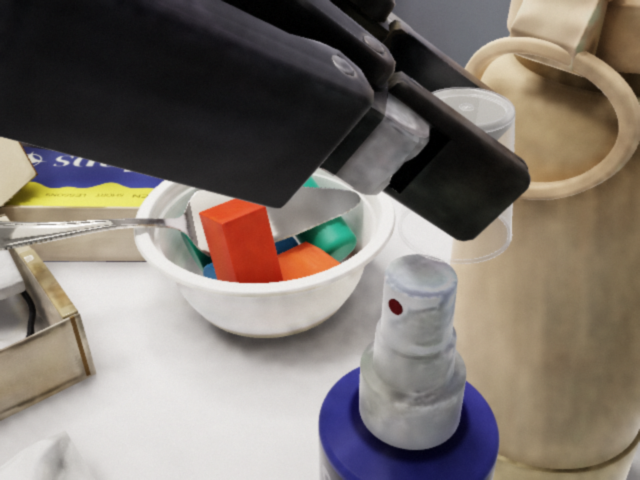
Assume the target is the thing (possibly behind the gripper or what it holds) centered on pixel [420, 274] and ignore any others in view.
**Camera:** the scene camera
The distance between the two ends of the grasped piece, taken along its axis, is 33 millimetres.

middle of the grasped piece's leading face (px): x=454, y=230
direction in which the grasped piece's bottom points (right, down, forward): [0.02, 0.82, 0.58]
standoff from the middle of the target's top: 6 mm
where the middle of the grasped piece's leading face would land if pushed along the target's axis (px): x=451, y=251
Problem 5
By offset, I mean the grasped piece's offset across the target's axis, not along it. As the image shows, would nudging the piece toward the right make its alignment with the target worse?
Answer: Yes
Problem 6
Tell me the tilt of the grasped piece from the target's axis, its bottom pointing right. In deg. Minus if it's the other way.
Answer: 1
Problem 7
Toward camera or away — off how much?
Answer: 11 mm away from the camera.
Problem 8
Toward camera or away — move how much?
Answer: 11 mm toward the camera.
